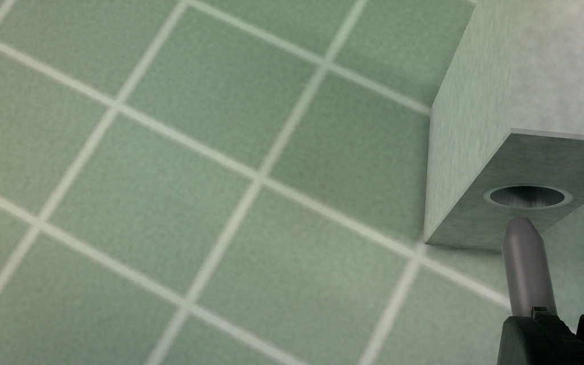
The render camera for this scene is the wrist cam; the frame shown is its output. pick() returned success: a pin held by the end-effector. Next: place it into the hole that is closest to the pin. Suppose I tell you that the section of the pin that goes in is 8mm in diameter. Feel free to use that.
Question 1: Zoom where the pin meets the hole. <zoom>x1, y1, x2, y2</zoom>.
<zoom>414, 170, 584, 340</zoom>
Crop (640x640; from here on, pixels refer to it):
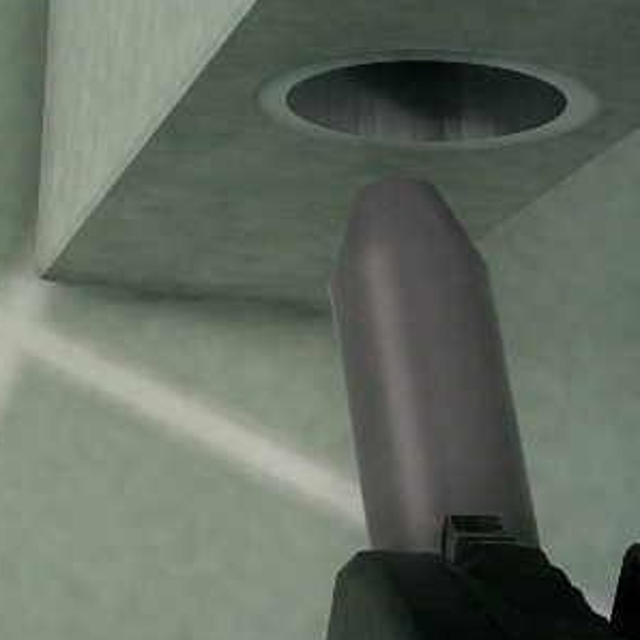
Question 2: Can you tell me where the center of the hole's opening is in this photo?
(423, 102)
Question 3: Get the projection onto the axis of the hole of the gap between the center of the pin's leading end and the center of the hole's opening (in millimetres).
3.7
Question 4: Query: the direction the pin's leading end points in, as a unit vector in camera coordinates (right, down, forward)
[-0.01, -0.90, 0.43]
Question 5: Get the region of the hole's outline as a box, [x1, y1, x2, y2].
[285, 60, 567, 141]
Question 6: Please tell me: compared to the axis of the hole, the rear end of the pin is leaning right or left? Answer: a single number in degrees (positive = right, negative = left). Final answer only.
9
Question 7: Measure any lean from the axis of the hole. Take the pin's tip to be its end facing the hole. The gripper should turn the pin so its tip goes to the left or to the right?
So the tip goes to the right.
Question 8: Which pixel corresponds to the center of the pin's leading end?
(393, 189)
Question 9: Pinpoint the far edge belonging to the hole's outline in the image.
(422, 141)
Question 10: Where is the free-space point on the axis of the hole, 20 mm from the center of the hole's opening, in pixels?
(420, 488)
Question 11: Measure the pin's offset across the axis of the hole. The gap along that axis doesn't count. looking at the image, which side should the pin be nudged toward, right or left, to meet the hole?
right
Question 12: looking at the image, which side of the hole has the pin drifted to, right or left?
left
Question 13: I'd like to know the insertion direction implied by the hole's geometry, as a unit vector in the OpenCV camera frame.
[0.11, -0.95, 0.30]
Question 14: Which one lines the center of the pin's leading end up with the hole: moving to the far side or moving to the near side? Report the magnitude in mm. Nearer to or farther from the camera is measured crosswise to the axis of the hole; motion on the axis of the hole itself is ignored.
3.7 mm to the near side
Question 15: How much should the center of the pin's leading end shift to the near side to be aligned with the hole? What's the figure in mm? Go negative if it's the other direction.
3.7
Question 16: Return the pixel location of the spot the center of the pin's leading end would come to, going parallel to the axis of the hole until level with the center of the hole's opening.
(394, 123)
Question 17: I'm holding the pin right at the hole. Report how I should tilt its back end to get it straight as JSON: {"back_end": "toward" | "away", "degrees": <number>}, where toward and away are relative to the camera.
{"back_end": "away", "degrees": 5}
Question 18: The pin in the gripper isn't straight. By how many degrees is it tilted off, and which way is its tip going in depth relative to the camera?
5°, tip away from the camera
